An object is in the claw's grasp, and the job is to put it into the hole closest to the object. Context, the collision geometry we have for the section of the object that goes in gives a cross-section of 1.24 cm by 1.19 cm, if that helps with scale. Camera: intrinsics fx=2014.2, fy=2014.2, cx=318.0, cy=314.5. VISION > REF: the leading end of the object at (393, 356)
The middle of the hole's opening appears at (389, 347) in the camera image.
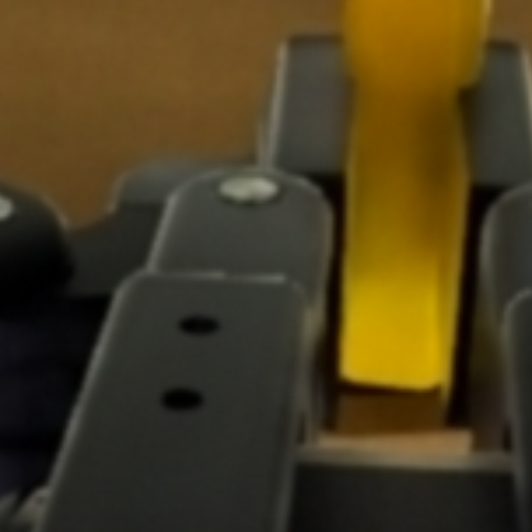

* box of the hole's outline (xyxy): [315, 301, 463, 396]

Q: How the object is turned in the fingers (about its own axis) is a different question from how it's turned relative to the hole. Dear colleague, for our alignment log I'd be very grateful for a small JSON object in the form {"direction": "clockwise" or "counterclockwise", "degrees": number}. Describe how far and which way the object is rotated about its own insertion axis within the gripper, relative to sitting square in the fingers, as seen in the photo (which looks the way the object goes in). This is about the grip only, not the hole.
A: {"direction": "clockwise", "degrees": 5}

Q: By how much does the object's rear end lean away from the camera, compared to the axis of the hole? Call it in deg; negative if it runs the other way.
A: -1

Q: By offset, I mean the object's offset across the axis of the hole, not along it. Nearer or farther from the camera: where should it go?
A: farther

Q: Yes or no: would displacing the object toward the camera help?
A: No
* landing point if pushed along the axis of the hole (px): (392, 367)

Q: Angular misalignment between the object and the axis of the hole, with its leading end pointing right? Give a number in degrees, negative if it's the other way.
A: -1

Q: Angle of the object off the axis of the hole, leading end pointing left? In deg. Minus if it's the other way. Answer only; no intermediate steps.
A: 1

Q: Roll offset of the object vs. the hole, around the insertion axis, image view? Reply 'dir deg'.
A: cw 13

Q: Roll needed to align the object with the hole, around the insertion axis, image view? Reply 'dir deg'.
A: ccw 13

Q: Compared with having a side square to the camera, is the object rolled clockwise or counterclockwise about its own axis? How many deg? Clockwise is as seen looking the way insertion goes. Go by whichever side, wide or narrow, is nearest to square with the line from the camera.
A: 3° clockwise
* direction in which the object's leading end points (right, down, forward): [-0.02, 0.73, 0.68]
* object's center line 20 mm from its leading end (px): (403, 203)
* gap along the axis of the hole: 0.0015 m
